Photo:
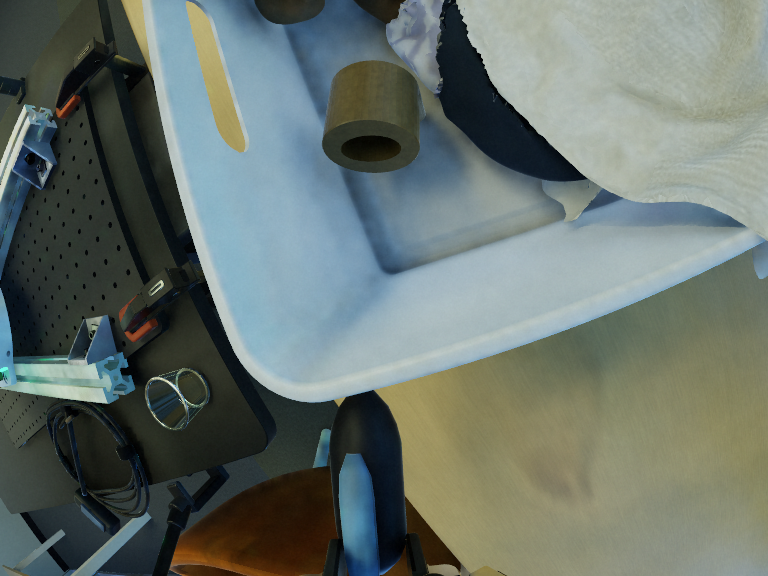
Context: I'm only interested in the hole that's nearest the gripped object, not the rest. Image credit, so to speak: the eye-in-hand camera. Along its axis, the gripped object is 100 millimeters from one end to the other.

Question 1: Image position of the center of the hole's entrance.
(370, 149)
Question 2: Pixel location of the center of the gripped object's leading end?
(361, 388)
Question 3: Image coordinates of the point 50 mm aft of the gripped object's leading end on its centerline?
(368, 493)
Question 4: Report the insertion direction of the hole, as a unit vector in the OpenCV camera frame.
[0.04, -0.98, 0.22]
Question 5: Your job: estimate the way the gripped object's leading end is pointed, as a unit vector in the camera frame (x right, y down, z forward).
[-0.06, -0.98, 0.21]
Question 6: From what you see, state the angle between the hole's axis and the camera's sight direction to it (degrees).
56 degrees
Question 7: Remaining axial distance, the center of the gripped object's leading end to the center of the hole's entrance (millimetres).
121.0 mm
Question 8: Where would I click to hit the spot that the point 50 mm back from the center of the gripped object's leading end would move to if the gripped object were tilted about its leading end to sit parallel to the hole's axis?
(358, 493)
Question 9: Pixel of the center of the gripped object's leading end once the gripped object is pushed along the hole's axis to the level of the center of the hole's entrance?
(373, 152)
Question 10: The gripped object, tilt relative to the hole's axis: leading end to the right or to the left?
Left
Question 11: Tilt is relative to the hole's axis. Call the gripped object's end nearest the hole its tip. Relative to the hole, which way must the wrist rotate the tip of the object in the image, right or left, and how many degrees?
Right, 6 degrees
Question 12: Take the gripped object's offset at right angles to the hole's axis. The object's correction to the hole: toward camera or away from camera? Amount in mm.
Toward camera, 3.0 mm.
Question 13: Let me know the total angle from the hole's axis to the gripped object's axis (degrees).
6 degrees
